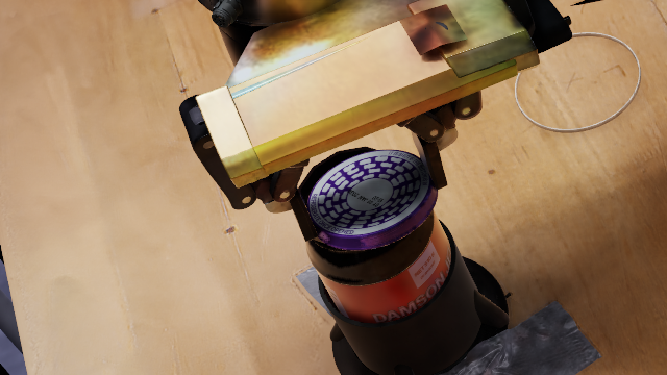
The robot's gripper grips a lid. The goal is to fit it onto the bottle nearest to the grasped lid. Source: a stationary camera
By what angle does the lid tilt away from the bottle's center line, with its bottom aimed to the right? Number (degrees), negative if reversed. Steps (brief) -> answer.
Bottom at (373, 204)
10 mm back along its center line: (368, 190)
If it were straight, that would be at (368, 193)
The difference has a component of 1.6 px to the right
At about 1.99 px/mm, that's 1.6 / 1.99 = 0.8 mm
Its top leans asin(0.8 / 10) = 5° that way, so its bottom points to the left
=> -5
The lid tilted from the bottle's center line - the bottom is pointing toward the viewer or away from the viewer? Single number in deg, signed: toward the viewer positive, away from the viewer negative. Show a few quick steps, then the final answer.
Bottom at (373, 204)
10 mm back along its center line: (368, 190)
If it were straight, that would be at (368, 193)
The difference has a component of 2.6 px away from the viewer
At about 1.49 px/mm, that's 2.6 / 1.49 = 1.7 mm
Its top leans asin(1.7 / 10) = 10° that way, so its bottom points toward the viewer
=> +10
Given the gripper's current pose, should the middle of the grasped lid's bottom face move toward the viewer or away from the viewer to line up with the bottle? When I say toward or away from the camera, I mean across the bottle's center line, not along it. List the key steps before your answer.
Bottom at (373, 204), bottle at (349, 192)
Gap along the axis ≈ 11.6 mm
Pushed straight on, it lands at (380, 218)
Its miss has a component of 36.7 px toward the viewer
Scale that way ≈ 1.46 px/mm
Offset = 36.7 / 1.46 = 25.1 mm
=> away
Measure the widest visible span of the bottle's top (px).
115
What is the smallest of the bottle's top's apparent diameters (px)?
86
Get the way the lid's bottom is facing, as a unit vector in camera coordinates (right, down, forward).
[0.28, 0.74, 0.61]
